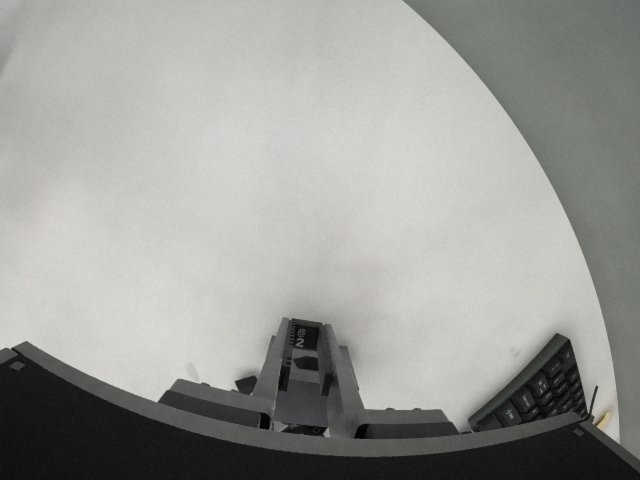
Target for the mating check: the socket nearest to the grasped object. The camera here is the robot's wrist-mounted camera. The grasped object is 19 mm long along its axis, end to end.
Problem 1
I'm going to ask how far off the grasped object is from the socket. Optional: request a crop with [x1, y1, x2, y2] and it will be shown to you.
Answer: [240, 300, 340, 400]
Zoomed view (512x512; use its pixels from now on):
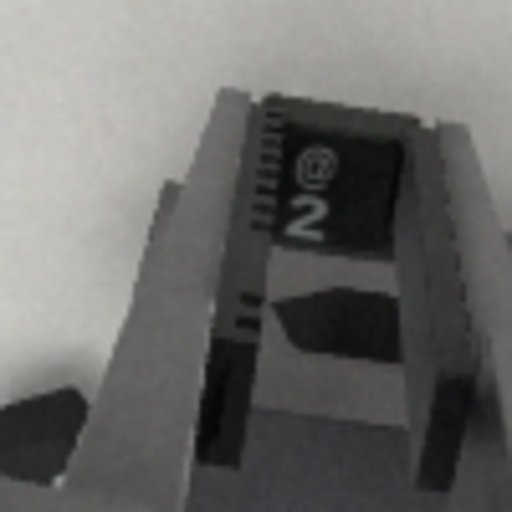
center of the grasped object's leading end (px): (318, 258)
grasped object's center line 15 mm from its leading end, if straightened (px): (339, 141)
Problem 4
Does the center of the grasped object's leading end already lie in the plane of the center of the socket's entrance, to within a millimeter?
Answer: no
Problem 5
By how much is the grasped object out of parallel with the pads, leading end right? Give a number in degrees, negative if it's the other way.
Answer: 0
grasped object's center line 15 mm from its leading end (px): (339, 137)
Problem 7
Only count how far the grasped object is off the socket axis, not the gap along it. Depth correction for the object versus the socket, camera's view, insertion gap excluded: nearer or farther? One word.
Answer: farther
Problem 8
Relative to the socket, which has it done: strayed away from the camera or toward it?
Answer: toward
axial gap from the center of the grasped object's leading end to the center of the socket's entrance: 11.9 mm
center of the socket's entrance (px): (366, 324)
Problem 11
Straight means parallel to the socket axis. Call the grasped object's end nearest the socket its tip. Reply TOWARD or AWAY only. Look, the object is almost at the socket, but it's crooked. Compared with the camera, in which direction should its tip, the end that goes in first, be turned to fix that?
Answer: AWAY
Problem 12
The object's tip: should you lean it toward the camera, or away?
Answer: away
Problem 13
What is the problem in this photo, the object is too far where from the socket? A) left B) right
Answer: A
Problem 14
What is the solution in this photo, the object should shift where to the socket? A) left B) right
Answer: B
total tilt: 5 deg
